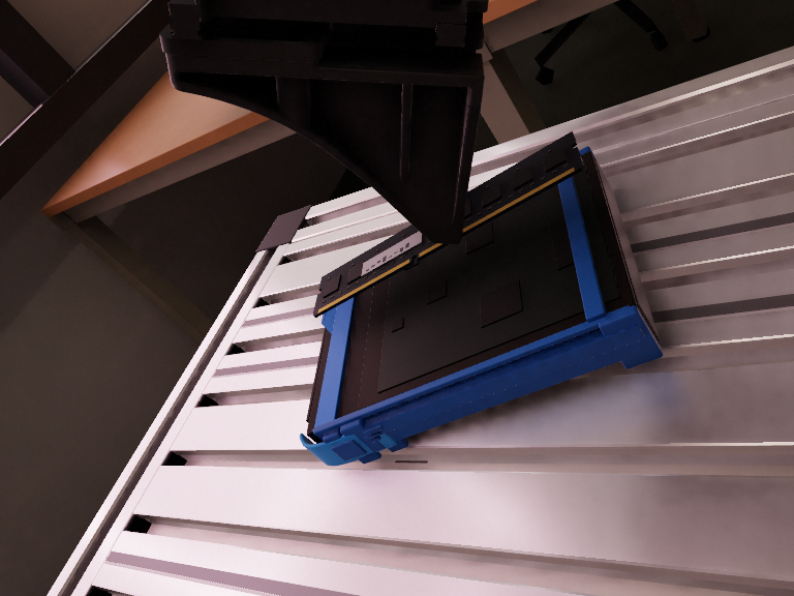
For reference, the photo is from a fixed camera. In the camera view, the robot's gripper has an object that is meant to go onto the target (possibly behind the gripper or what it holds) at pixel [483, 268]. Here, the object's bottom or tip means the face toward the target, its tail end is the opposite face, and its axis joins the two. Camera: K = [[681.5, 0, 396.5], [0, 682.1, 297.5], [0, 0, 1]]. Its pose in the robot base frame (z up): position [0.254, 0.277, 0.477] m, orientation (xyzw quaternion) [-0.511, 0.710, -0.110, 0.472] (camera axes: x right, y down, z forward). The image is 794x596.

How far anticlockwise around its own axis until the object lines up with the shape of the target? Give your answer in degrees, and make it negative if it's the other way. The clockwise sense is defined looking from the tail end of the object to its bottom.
-2.0
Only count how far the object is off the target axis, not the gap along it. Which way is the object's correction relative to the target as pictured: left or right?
Right
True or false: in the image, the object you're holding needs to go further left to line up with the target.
False
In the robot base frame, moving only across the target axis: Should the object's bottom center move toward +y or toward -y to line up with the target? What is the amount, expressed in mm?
9.6 mm -y
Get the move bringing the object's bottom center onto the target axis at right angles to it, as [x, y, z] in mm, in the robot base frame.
[-12.2, -9.6, 0.0]
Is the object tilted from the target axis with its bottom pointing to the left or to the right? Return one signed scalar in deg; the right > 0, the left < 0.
1.3
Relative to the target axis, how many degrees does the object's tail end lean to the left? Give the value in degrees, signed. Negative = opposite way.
1.3
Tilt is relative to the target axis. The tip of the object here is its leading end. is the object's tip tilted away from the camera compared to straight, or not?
no
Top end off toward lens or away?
away
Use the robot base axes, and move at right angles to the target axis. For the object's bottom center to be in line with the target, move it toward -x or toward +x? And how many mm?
12.2 mm -x
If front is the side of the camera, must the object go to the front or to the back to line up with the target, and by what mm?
To the front, 14.3 mm.
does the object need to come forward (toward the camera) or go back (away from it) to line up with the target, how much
forward, 14.3 mm
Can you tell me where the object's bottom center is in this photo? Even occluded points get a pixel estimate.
[438, 233]
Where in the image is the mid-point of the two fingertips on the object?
[445, 223]
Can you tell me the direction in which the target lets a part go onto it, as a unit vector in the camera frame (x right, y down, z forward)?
[0.56, 0.64, 0.53]
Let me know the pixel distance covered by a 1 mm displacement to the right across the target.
2.4
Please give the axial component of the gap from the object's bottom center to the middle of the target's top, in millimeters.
19.2
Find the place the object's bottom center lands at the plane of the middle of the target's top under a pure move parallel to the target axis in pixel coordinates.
[461, 262]
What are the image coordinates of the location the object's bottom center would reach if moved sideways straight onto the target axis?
[460, 238]
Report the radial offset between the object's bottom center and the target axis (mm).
15.5
